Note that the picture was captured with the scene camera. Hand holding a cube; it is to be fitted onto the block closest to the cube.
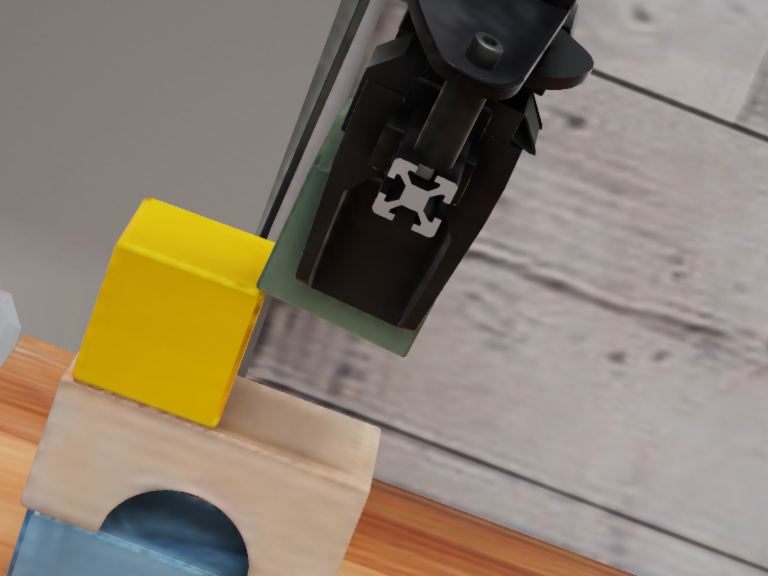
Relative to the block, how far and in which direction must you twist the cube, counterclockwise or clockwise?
Twist it 2° counterclockwise.

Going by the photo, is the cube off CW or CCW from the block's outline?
It's off 2° CW.

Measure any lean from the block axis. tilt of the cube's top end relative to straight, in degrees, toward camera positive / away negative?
+13°

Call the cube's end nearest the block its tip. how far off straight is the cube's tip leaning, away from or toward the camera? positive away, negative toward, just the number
+13°

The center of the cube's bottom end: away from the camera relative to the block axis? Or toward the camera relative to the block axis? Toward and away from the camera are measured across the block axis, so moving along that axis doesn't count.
Toward

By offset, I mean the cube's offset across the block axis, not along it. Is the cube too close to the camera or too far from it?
Too close

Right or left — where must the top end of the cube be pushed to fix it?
It must be pushed to the left.

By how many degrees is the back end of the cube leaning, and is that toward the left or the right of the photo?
4°, toward the right.

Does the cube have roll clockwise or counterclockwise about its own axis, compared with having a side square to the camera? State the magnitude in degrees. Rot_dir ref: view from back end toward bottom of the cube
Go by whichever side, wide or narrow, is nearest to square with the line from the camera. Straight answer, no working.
2 degrees counterclockwise
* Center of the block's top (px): (301, 428)
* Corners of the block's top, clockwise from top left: (236, 372), (383, 427), (372, 489), (212, 430)
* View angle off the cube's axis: 58 degrees
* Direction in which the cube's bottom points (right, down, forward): [-0.39, 0.76, 0.53]
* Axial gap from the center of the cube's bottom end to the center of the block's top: 31.4 mm
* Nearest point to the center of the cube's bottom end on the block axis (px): (357, 285)
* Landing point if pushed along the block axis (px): (289, 430)
